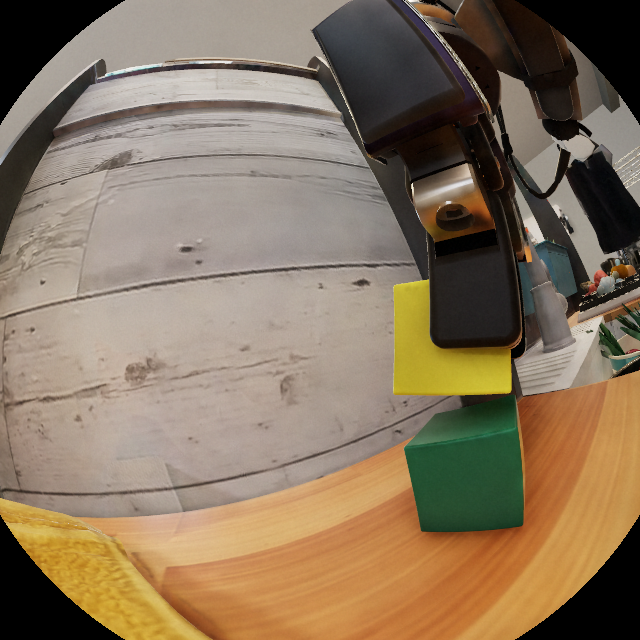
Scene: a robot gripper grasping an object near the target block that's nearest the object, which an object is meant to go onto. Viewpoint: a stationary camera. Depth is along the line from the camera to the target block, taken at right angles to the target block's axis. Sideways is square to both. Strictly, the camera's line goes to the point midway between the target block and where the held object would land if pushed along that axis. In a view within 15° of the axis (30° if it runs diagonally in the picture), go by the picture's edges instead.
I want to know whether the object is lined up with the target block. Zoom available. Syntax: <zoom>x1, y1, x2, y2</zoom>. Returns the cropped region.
<zoom>370, 310, 570, 510</zoom>
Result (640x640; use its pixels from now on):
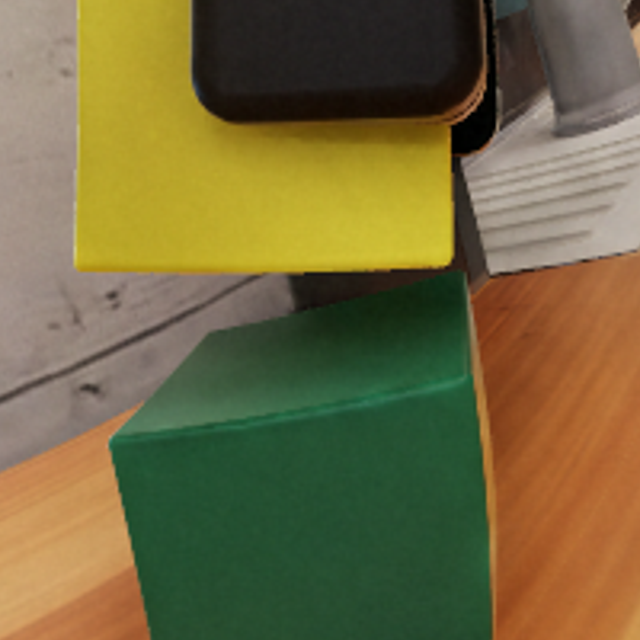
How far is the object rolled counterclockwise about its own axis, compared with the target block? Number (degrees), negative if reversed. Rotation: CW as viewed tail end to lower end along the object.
6.4
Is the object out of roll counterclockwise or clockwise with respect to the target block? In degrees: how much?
Counterclockwise, 6.4°
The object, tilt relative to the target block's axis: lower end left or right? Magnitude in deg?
Left, 15.4°
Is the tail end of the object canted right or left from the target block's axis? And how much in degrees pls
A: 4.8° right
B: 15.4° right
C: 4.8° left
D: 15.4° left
B
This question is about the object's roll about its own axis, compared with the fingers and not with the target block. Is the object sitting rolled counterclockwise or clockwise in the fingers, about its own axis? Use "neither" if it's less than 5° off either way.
Counterclockwise
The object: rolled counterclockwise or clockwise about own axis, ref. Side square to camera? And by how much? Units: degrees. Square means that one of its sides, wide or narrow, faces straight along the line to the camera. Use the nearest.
Clockwise, 6.0°
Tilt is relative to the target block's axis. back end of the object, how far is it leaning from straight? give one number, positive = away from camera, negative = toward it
+9.9°
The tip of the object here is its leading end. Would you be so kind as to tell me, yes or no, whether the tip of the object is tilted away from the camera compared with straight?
No
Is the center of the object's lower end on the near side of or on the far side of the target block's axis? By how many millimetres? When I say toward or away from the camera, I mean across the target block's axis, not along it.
Far side, 1.0 mm
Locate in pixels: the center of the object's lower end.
[276, 268]
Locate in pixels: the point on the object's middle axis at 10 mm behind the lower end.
[277, 155]
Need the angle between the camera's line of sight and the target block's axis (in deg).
72.9°
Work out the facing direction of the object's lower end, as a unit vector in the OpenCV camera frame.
[-0.06, 0.97, -0.25]
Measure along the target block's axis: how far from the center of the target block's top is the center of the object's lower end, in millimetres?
7.9 mm
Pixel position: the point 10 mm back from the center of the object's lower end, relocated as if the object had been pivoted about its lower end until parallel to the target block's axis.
[248, 160]
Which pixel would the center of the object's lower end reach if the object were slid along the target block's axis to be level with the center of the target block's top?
[295, 350]
